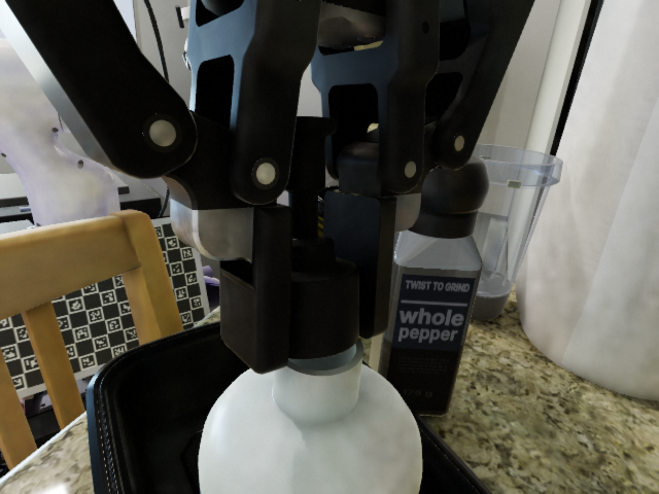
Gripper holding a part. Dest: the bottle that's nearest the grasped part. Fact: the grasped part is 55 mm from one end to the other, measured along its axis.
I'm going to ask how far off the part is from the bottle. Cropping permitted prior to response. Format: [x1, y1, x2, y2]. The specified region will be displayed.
[50, 90, 430, 470]
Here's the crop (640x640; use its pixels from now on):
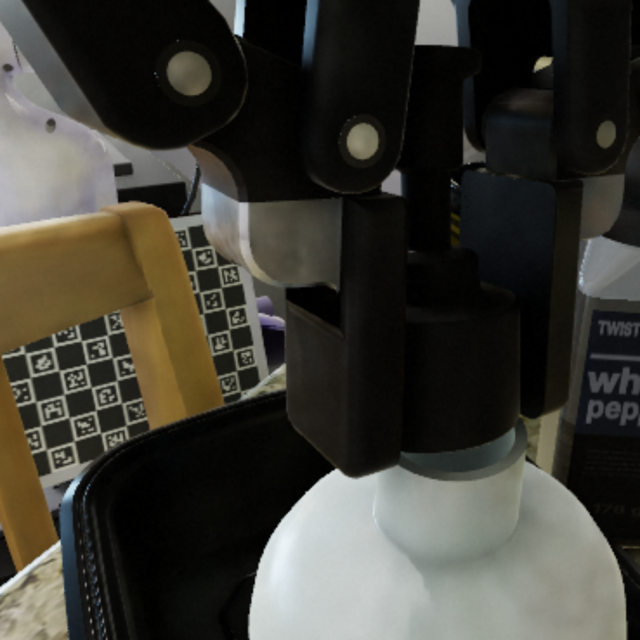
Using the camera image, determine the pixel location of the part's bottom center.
(430, 413)
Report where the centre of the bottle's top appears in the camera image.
(452, 429)
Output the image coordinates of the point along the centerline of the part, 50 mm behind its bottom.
(426, 86)
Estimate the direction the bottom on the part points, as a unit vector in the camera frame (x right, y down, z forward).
[0.00, 0.98, 0.21]
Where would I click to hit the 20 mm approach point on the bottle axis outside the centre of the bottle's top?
(460, 318)
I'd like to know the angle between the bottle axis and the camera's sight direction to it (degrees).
54 degrees
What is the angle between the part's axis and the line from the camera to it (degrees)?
66 degrees
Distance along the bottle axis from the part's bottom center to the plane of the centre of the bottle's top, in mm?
3.0 mm
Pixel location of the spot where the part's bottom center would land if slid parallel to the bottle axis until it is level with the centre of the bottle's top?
(430, 429)
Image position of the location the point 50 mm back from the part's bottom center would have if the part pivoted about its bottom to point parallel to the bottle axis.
(447, 91)
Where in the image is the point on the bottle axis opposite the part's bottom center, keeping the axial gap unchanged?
(453, 413)
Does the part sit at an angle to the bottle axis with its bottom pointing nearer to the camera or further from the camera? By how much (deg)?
Nearer, 11 degrees
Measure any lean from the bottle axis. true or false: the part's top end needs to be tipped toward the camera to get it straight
true
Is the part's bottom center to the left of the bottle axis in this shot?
Yes
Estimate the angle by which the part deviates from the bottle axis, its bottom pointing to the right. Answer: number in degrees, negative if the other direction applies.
+4
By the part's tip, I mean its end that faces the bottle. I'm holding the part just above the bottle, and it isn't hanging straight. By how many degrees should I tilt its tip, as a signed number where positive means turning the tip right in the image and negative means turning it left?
-4°
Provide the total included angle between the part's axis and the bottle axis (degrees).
12 degrees
